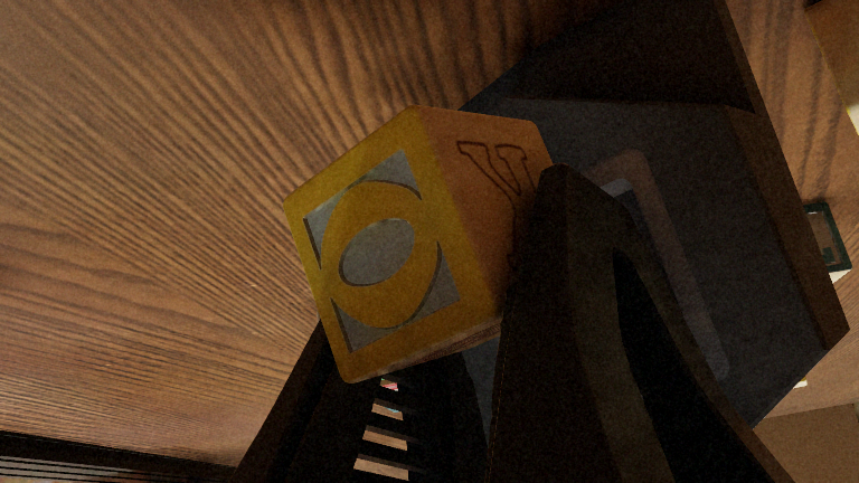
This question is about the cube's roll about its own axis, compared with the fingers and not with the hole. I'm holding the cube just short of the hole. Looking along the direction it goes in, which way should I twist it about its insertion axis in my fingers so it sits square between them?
Clockwise

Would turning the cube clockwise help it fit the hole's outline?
Yes.

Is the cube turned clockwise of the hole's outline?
No.

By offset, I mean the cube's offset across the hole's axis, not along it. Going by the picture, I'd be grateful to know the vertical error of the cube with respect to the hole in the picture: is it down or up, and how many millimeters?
Up, 12.8 mm

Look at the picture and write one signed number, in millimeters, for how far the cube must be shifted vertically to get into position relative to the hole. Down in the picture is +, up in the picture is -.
+12.8 mm

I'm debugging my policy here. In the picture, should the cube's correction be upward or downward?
Downward
